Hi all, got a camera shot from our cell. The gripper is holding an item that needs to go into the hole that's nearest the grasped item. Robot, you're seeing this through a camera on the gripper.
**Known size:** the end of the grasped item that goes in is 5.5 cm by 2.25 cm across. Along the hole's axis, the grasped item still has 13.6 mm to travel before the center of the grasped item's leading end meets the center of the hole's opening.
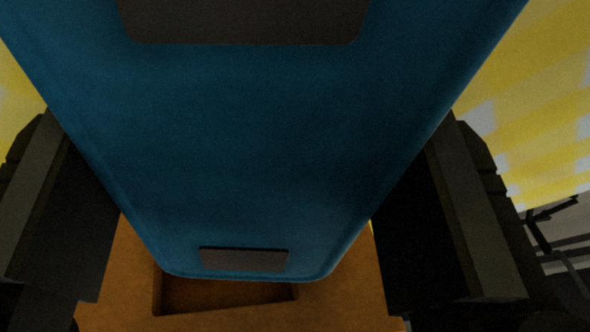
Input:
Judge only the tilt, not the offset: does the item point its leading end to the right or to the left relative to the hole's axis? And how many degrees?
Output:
0 degrees

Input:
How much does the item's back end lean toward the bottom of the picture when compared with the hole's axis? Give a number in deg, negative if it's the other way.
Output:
-5

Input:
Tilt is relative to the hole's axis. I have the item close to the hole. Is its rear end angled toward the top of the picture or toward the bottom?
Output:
Top

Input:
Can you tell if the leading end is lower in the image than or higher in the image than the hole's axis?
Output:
higher

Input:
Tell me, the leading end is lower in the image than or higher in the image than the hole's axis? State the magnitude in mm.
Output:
higher, 5.8 mm

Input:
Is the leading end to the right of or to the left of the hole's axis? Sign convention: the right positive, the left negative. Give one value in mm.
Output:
8.3

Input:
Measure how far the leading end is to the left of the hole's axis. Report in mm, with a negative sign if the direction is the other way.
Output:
-8.3

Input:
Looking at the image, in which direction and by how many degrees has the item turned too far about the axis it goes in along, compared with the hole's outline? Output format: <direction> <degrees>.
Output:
clockwise 9

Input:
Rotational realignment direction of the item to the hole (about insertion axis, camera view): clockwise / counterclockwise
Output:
counterclockwise

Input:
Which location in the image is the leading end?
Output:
(245, 251)

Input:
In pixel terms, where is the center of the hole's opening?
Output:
(224, 276)

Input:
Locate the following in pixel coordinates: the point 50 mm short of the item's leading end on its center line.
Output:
(245, 161)

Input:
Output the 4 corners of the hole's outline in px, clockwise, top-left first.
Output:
(153, 254), (288, 240), (300, 300), (151, 317)

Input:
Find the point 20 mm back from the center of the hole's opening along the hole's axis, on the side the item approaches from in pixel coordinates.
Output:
(220, 262)

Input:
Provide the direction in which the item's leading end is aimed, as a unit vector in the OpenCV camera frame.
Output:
[0.02, 0.55, 0.83]

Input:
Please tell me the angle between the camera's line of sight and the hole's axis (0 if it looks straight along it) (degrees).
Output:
14 degrees

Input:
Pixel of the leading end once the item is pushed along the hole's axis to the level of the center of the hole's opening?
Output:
(244, 262)
